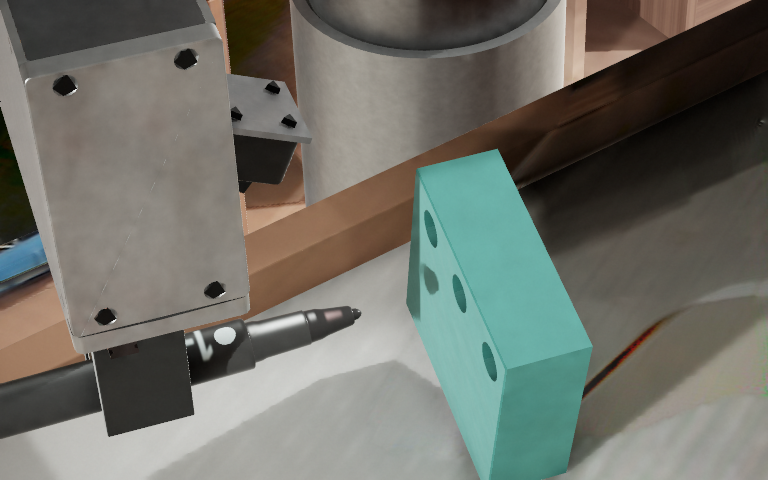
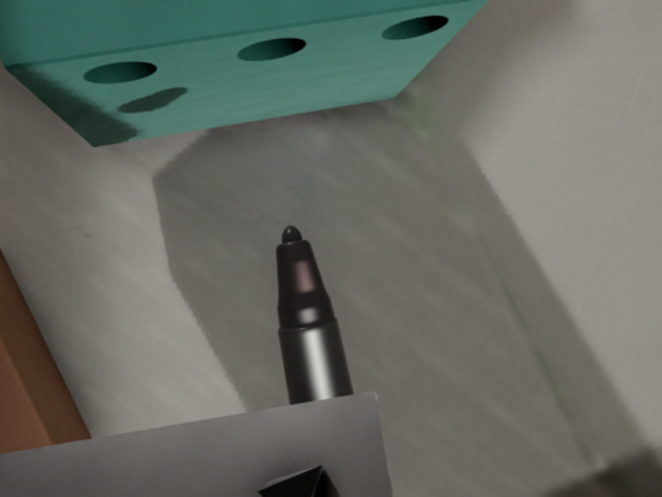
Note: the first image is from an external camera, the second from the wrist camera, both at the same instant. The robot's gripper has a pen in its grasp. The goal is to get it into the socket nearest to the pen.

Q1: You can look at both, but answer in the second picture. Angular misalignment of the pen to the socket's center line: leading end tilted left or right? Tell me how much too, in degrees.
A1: 0°
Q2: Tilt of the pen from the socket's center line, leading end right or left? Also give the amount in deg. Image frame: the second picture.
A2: 0°
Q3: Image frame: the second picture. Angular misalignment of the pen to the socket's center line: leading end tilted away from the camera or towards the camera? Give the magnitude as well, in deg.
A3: Towards, 2°
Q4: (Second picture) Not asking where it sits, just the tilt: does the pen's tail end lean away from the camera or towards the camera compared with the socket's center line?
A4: Away
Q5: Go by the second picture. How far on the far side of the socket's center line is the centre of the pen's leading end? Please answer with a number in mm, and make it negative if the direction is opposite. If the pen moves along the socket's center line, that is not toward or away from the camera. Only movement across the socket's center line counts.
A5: 0.2
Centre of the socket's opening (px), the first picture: (459, 293)
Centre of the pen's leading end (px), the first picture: (361, 312)
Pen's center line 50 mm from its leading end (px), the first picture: (202, 356)
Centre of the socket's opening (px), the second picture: (271, 50)
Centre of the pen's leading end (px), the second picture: (289, 225)
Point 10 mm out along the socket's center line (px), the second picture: (282, 106)
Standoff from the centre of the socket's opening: 30.7 mm
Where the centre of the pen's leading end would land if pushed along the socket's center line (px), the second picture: (256, 53)
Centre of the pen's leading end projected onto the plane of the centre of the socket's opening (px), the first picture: (456, 287)
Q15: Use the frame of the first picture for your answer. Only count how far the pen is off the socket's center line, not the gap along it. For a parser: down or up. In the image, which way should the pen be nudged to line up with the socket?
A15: down
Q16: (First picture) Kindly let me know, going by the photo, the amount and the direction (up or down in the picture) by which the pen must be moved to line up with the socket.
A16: Down, 2.0 mm
